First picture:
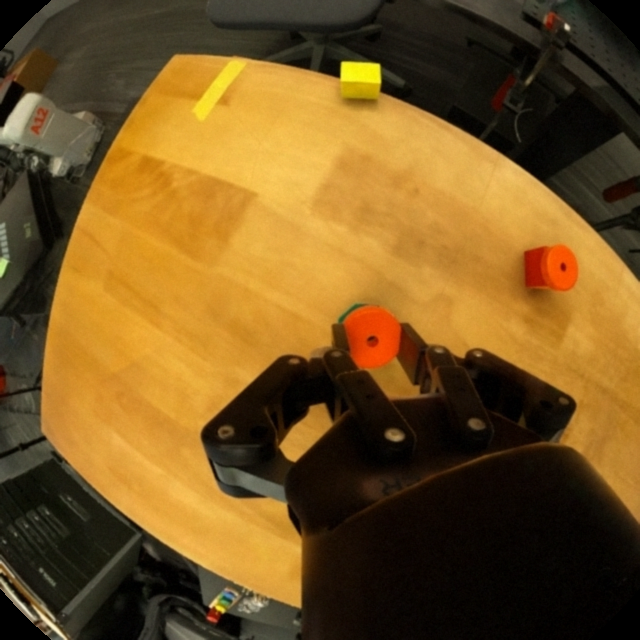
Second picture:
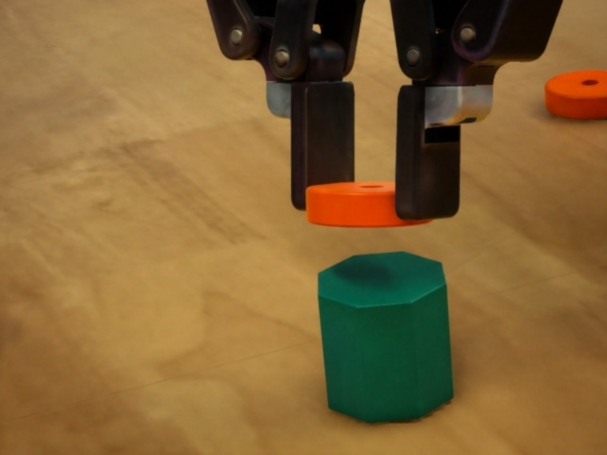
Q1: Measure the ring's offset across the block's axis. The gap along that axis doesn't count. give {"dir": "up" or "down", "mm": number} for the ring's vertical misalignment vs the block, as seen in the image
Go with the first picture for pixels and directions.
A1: {"dir": "up", "mm": 1}
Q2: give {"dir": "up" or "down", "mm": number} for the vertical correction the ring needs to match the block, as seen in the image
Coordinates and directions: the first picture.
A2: {"dir": "down", "mm": 1}
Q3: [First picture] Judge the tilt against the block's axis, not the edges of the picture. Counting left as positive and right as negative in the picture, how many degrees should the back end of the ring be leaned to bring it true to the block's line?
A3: 7°
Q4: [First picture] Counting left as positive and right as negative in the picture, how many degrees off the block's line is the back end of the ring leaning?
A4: -7°
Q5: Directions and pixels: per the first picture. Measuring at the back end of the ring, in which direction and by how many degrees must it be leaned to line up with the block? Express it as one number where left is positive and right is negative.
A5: +7°
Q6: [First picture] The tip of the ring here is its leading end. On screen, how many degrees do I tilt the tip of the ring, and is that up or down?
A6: 15°, down
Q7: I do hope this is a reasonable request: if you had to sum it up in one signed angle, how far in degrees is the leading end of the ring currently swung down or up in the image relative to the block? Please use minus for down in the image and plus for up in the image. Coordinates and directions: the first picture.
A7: +15°
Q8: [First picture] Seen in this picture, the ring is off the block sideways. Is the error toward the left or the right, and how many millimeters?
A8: Toward the right, 2 mm
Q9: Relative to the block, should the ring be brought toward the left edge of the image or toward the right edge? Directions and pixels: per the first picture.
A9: It should be brought toward the left edge.
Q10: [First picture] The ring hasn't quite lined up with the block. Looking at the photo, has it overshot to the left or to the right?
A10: It has overshot to the right.
